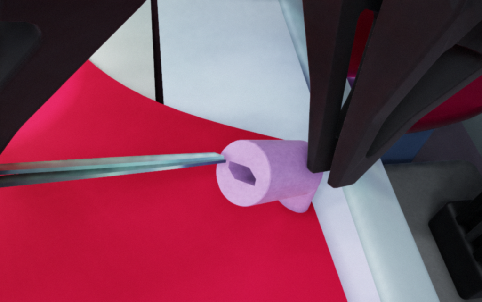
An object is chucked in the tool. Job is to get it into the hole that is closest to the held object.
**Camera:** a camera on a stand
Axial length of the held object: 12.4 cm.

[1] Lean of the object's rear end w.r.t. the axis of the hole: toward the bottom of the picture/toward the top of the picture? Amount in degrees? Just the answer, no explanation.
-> Down, 1°
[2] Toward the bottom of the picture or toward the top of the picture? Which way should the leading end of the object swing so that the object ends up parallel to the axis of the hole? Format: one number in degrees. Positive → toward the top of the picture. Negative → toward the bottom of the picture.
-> -1
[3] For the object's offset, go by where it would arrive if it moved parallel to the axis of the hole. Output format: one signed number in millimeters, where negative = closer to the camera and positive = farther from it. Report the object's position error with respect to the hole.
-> 5.3
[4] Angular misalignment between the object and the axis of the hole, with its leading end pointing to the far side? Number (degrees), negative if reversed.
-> -8
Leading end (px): [220, 157]
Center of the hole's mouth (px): [241, 173]
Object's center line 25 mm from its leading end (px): [160, 162]
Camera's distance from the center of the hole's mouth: 15.3 cm
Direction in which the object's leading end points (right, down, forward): [0.69, -0.05, 0.72]
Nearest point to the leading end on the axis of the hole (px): [234, 174]
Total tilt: 8°
